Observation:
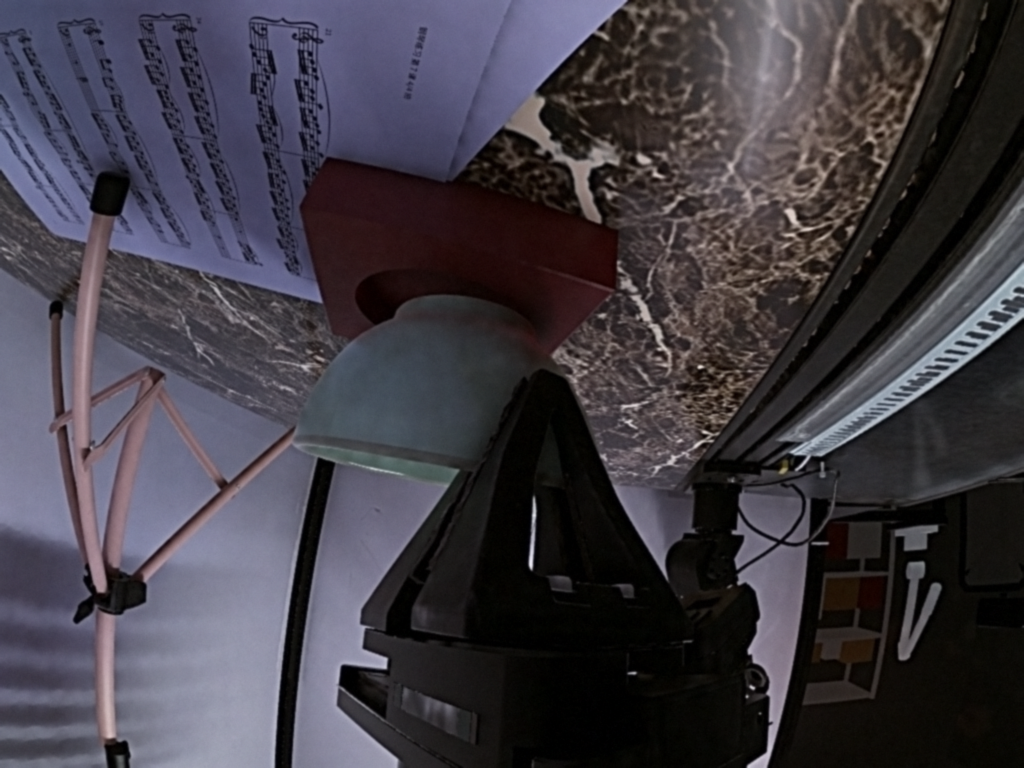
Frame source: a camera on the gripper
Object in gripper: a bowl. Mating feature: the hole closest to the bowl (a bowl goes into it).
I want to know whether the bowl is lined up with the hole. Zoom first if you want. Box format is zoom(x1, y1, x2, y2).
zoom(270, 140, 700, 570)
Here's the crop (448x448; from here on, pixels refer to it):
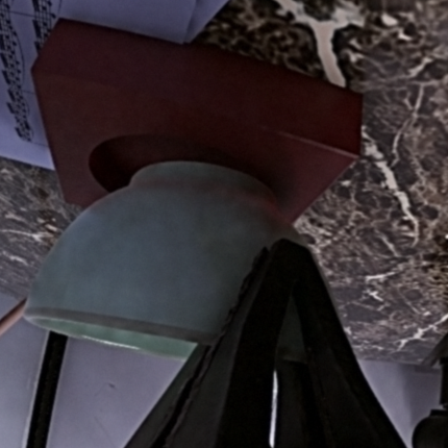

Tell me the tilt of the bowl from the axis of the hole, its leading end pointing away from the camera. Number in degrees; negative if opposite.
-3

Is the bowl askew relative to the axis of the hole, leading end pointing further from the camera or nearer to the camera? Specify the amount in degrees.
Nearer, 3 degrees

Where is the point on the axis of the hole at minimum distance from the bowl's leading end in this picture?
(176,193)

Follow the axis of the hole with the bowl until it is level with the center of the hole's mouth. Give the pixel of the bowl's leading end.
(205,187)

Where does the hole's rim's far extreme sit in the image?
(172,220)

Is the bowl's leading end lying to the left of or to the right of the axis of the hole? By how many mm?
Right, 10.6 mm

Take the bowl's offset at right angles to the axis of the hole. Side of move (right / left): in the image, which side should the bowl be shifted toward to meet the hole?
Left

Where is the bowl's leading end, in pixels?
(203,194)

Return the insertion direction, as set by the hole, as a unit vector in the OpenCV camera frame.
[0.16, -0.93, 0.33]

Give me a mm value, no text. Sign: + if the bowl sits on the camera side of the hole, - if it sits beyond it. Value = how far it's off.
5.0

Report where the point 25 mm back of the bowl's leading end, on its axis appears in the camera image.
(193,254)

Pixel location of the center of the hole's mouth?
(178,186)

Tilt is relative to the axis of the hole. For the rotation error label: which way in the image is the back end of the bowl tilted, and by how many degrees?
Right, 3°
